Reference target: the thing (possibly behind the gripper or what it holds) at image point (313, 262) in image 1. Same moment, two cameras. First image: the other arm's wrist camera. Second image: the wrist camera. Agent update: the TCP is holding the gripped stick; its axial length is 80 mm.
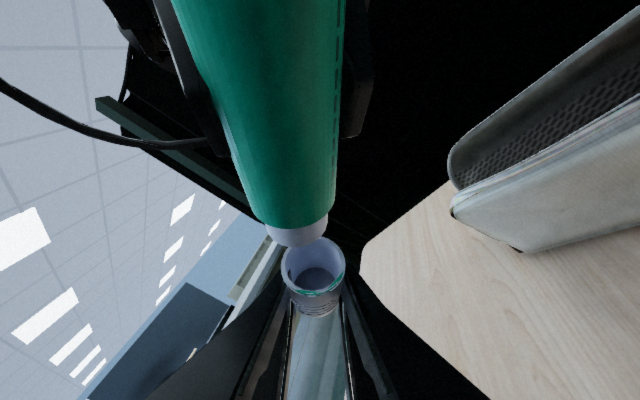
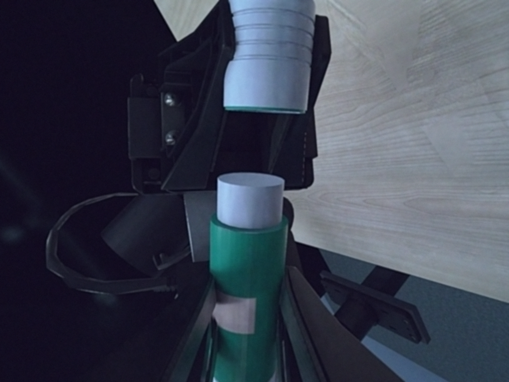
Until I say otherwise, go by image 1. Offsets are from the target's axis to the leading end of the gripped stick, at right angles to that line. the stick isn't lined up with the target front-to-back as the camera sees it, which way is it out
back, away from the camera
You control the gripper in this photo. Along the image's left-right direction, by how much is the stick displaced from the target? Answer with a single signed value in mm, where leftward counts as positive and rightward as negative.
+3.9 mm
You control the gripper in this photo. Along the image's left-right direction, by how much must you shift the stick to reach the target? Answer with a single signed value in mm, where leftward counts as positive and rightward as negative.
-3.9 mm
